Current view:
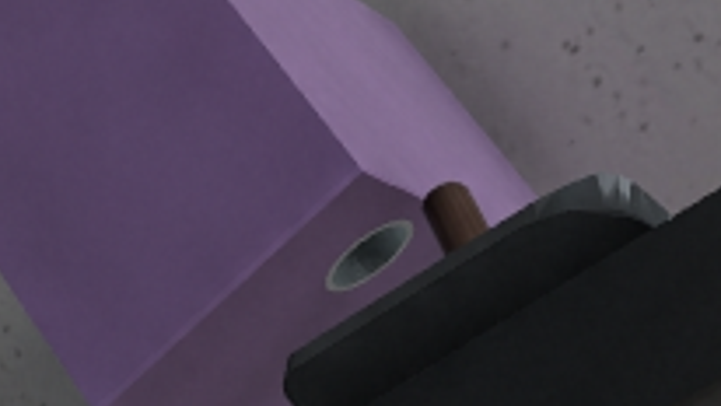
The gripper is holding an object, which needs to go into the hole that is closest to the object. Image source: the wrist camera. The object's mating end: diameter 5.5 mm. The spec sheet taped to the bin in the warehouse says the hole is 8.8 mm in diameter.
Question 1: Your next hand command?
Swing the object's back end 10.3 degrees to the right and 8.6 degrees further from the camera, pivoting on its leading end. Shift the object 9.0 mm to the left and 6.8 mm further from the camera. Then slide it straight in.
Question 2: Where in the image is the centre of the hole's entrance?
[370, 256]
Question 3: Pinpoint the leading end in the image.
[442, 193]
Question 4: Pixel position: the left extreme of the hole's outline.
[334, 284]
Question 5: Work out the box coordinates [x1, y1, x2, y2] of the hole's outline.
[332, 225, 406, 286]
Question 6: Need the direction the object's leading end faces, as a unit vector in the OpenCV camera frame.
[-0.39, -0.78, 0.49]
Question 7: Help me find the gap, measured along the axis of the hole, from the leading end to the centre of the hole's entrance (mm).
2.1
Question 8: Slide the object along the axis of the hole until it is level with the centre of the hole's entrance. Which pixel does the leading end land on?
[429, 177]
